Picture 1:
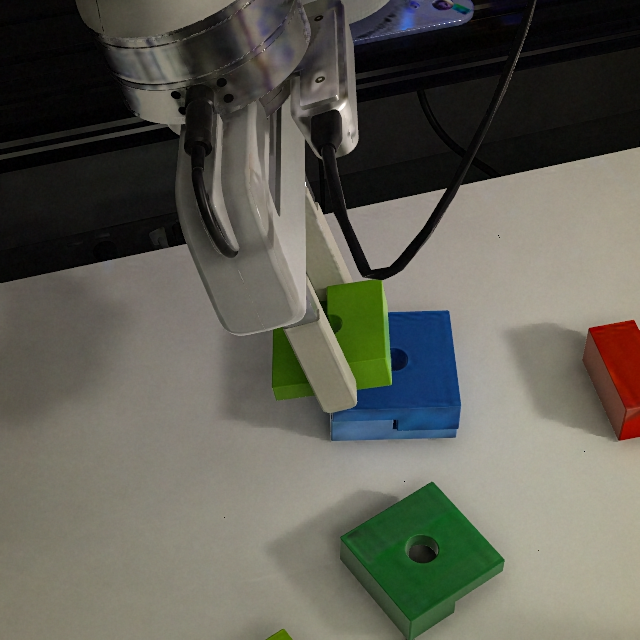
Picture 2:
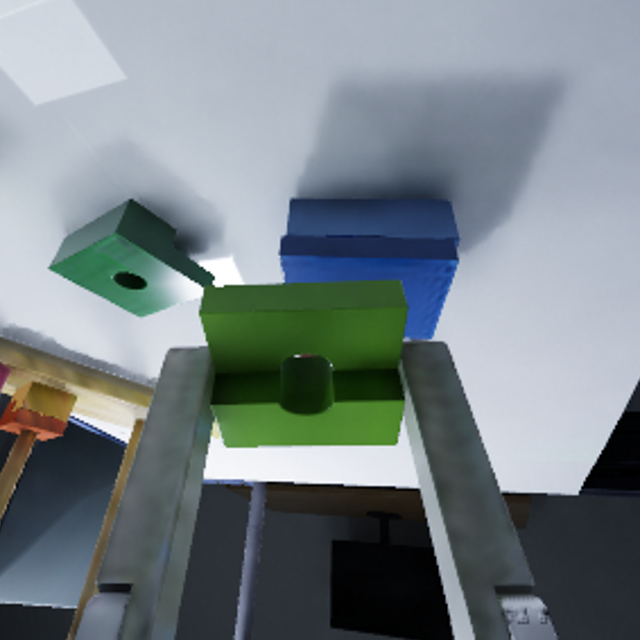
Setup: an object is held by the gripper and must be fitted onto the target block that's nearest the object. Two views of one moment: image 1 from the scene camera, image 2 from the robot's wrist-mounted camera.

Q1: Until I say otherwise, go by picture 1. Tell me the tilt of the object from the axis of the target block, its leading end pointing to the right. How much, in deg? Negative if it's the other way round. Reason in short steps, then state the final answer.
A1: Leading end at x=332, y=352
10 mm back along its center line: x=329, y=338
If it were straight, that would be at x=332, y=339
The difference has a component of 3.6 px to the left
At about 1.93 px/mm, that's 3.6 / 1.93 = 1.9 mm
Its back end leans asin(1.9 / 10) = 11° that way, so its leading end points to the right
So: +11
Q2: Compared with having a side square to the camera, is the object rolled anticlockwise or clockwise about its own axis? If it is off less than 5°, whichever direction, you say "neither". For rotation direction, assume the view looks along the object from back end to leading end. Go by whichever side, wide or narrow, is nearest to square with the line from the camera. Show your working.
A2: Across its leading end, its midline runs from x=276, y=359 to x=389, y=344
Square to the camera, that would run from x=277, y=366 to x=388, y=337
So it's rolled about 9° clockwise
So: Clockwise
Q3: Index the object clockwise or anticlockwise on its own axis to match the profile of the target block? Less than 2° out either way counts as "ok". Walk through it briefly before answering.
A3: Across its leading end, its midline runs from x=276, y=359 to x=389, y=344
Matched to the target block, that would run from x=276, y=360 to x=389, y=343
So it's rolled about 1° clockwise
So: ok
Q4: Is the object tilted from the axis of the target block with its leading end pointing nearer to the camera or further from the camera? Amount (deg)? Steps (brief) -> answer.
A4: Leading end at x=332, y=352
10 mm back along its center line: x=329, y=338
If it were straight, that would be at x=332, y=339
The difference has a component of 1.2 px further from the camera
At about 1.48 px/mm, that's 1.2 / 1.48 = 0.8 mm
Its back end leans asin(0.8 / 10) = 5° that way, so its leading end points nearer to the camera
So: 5° nearer
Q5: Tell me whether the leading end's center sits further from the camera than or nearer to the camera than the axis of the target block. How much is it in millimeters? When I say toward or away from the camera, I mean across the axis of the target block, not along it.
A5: 24.4 mm nearer
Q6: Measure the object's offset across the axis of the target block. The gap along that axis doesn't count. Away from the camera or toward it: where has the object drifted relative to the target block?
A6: Toward it
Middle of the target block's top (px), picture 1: x=392, y=358
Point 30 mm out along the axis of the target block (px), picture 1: x=394, y=323
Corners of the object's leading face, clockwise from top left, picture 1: x=277, y=320, x=387, y=304, x=392, y=385, x=275, y=401
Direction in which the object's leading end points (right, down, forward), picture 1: [0.19, 0.71, 0.68]
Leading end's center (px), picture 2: x=305, y=342
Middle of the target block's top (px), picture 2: x=363, y=301
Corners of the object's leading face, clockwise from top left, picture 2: x=203, y=285, x=401, y=278, x=387, y=388, x=230, y=391
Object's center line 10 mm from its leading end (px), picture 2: x=305, y=370
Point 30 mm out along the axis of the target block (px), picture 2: x=366, y=371
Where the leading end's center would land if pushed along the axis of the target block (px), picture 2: x=310, y=257
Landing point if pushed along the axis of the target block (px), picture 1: x=332, y=392
